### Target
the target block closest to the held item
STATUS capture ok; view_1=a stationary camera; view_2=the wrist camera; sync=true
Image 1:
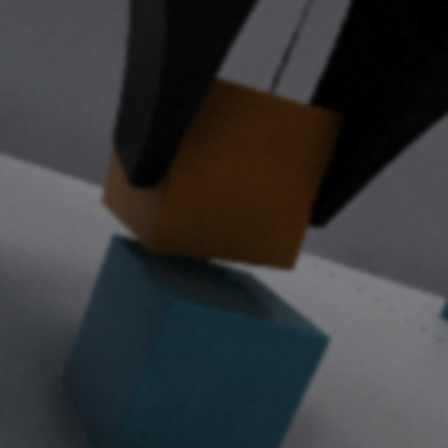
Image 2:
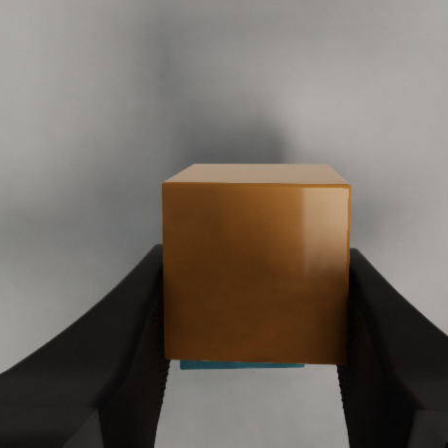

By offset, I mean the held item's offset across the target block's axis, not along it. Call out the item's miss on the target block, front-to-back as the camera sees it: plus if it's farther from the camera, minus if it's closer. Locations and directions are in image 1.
+25 mm
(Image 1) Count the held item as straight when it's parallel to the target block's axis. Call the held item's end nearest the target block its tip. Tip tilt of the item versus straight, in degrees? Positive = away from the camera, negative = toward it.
+4°
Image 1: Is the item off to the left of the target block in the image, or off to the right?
It's off to the left.
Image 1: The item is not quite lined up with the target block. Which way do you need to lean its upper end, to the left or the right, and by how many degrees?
To the right, 6°
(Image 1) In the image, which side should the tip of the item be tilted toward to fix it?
Left
